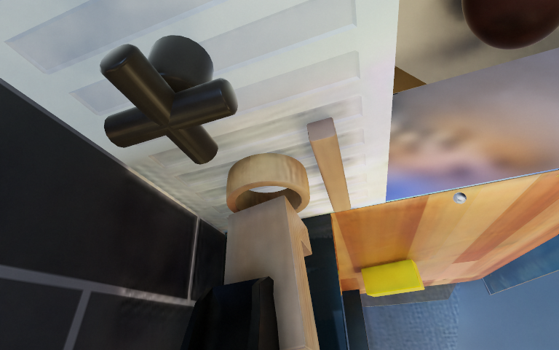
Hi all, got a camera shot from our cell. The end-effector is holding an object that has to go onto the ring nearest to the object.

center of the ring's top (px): [268, 202]
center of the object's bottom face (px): [269, 221]
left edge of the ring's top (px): [226, 204]
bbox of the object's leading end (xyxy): [228, 194, 307, 243]
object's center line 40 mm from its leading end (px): [276, 310]
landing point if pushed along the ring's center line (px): [269, 208]
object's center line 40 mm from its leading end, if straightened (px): [274, 316]

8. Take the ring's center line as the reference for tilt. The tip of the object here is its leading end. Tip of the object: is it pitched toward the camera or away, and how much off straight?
Away, 12°

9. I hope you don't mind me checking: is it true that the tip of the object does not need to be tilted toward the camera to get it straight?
No

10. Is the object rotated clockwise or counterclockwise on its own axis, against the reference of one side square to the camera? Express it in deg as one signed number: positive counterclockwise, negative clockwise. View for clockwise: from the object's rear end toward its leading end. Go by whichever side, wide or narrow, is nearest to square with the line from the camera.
23

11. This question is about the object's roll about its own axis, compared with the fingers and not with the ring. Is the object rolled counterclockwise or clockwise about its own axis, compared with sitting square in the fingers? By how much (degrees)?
0°

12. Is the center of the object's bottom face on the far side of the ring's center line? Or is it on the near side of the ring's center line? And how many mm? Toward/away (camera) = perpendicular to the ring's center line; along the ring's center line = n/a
far side, 5.7 mm
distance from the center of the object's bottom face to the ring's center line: 5.7 mm
